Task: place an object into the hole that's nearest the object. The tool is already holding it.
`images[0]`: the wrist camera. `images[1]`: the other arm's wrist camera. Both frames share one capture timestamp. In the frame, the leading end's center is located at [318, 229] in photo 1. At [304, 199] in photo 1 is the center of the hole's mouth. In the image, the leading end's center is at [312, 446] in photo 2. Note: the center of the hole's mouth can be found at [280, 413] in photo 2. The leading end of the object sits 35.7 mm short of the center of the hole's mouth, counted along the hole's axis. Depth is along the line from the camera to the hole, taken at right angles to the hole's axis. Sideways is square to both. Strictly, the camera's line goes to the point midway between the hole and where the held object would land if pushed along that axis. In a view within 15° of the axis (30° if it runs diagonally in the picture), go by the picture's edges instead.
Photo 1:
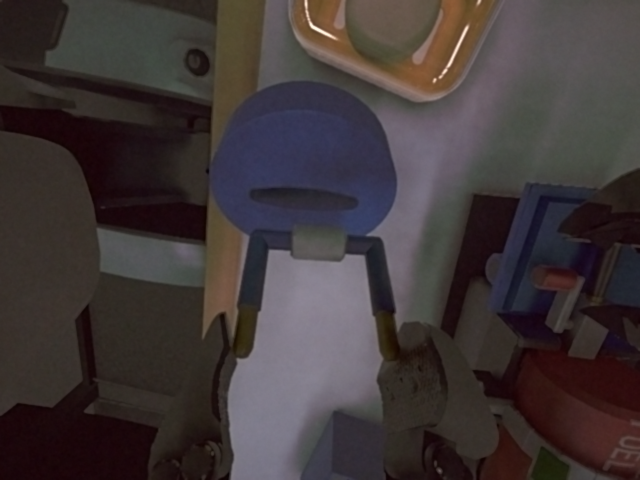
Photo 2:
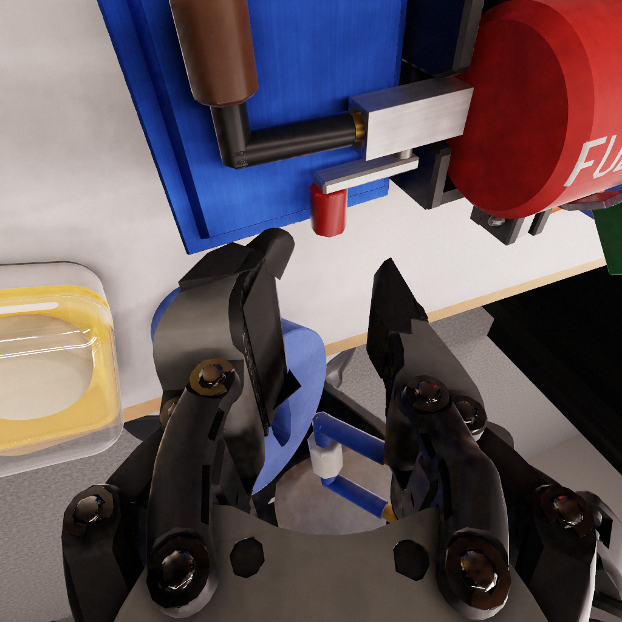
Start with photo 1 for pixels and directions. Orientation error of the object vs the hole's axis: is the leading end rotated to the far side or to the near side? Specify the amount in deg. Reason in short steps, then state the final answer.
Leading end at [318, 229]
50 mm back along its center line: [318, 317]
If it were straight, that would be at [317, 317]
The difference has a component of 0.2 px to the far side
At about 0.9 px/mm, that's 0.2 / 0.9 = 0.2 mm
Its tail end leans asin(0.2 / 50) = 0° that way
Final answer: 0°
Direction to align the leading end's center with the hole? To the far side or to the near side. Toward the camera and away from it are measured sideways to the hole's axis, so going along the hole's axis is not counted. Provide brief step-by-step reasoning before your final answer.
Photo 1: leading end at [318, 229], hole at [304, 199]
Photo 2: leading end at [312, 446], hole at [280, 413]
Let g be the gap along the axis, d the offset away from photo 1's camera, and s the offset to the right in photo 1
s ≈ 8.7 mm
In photo 1 it looks 15.6 mm out along the axis: 0.7 g + 0.72 d - 0.02 s = 15.6
In photo 2 it looks 8.1 mm across the axis (down is positive): -0.92 d - 0.4 s = 8.1
Solving: g = 35.5 mm, d = -12.6 mm
Final answer: Far side
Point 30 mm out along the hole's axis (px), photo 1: [302, 234]
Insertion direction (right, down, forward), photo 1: [0.00, -0.79, 0.61]
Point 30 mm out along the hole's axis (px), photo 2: [317, 432]
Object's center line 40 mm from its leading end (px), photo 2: [373, 478]
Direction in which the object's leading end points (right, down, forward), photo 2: [-0.83, -0.29, 0.47]
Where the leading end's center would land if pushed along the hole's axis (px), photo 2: [266, 420]
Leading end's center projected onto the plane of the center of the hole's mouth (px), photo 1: [318, 185]
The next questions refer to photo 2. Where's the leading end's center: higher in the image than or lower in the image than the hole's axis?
Lower
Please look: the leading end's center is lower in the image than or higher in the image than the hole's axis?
Lower
